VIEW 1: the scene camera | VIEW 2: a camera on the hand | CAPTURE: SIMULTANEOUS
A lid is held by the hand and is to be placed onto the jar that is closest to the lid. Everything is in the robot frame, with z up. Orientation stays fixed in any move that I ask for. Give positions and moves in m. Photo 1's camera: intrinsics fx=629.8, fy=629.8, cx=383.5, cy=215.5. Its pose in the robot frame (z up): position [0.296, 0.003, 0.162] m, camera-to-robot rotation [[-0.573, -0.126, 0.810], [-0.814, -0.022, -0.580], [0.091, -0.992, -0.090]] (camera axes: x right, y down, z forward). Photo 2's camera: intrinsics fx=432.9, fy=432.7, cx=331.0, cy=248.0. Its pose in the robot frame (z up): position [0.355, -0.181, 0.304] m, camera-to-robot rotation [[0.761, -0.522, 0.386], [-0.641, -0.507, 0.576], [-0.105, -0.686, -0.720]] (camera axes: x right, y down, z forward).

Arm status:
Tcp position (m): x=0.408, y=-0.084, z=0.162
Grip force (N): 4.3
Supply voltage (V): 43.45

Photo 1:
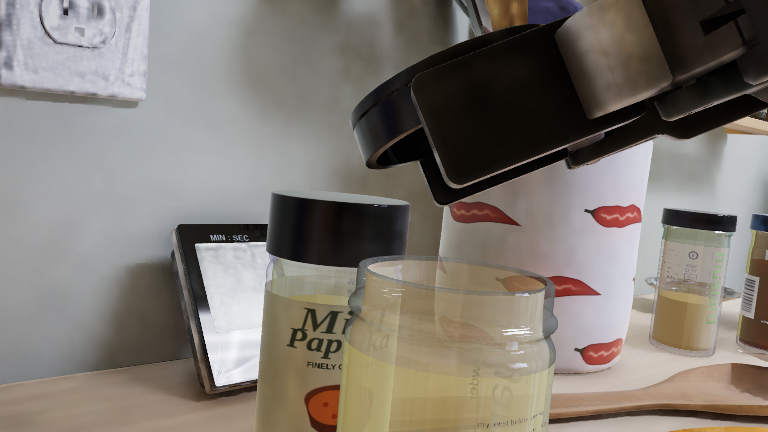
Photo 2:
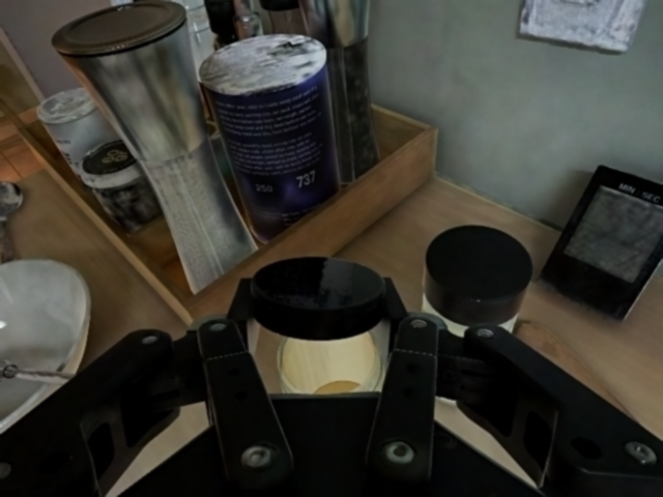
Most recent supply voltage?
43.45 V
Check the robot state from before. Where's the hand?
x=0.408, y=-0.084, z=0.162
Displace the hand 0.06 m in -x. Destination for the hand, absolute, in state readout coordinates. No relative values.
x=0.348, y=-0.084, z=0.162
